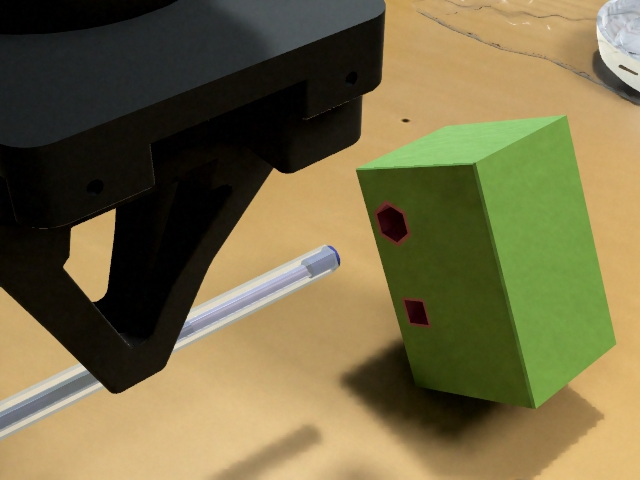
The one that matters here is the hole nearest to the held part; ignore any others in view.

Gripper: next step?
Swing the held part's tail end 4° toward the viewer, pivoting on its leading end. Shift the held part 2 mm toward the viewer. Then push it straight in.

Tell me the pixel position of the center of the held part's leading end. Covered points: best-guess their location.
(332, 254)

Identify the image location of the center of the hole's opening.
(392, 223)

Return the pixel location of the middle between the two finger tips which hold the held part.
(126, 366)

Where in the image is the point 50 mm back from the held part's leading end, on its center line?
(175, 332)

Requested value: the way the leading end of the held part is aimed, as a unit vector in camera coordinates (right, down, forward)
[0.77, -0.37, 0.52]

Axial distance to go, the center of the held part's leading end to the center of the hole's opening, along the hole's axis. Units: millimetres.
22 mm

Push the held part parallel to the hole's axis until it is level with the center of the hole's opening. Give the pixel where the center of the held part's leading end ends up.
(387, 225)
